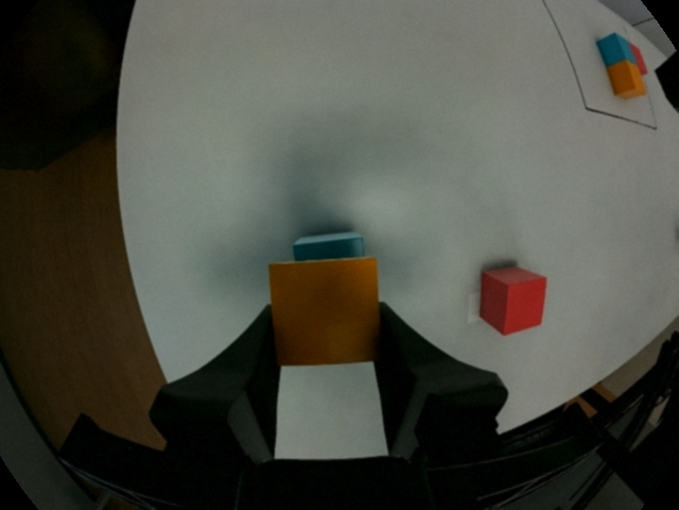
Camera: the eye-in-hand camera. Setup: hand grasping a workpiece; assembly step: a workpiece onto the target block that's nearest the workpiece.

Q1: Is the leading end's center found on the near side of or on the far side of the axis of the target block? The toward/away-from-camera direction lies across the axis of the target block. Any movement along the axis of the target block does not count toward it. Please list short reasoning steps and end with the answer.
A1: Leading end at (327, 298), target block at (331, 275)
Gap along the axis ≈ 20.1 mm
Pushed straight on, it lands at (327, 287)
Its miss has a component of 12.1 px to the far side
Scale that way ≈ 1.66 px/mm
Offset = 12.1 / 1.66 = 7.3 mm
=> far side
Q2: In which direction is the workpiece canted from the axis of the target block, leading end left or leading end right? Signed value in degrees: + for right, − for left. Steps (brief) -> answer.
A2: Leading end at (327, 298)
30 mm back along its center line: (325, 310)
If it were straight, that would be at (326, 322)
The difference has a component of 0.8 px left
At about 2.47 px/mm, that's 0.8 / 2.47 = 0.3 mm
Its back end leans asin(0.3 / 30) = 1° that way, so its leading end points right
=> 1
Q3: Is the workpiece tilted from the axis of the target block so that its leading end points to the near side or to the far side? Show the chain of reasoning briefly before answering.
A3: If it were straight, the workpiece would be seen about 19° from end-on
It's seen about 9° from end-on
Its back end leans 19 - 9 = 10° to the near side, so its leading end points to the far side
=> far side
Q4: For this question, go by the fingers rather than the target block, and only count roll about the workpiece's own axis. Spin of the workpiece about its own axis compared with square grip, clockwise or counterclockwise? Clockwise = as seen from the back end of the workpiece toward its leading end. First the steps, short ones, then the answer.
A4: Across its leading end, its midline runs from (288, 300) to (366, 296)
Square in the fingers, that would run from (288, 298) to (366, 298)
So it's rolled about 3° counterclockwise
=> counterclockwise
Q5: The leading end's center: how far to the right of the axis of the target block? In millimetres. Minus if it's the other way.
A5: -2.4
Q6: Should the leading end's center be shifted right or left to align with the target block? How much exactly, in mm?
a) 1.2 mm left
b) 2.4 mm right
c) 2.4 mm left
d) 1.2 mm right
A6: b
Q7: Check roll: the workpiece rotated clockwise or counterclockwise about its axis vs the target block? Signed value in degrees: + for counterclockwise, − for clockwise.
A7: -3
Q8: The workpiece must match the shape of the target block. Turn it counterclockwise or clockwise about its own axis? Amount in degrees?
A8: 3° counterclockwise
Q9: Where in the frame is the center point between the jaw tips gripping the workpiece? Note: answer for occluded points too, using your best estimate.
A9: (327, 316)
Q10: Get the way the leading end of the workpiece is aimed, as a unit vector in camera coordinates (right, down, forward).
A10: [-0.03, 0.01, 1.00]
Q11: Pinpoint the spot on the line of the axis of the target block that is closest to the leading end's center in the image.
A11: (331, 285)
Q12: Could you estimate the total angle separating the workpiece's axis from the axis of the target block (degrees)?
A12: 10
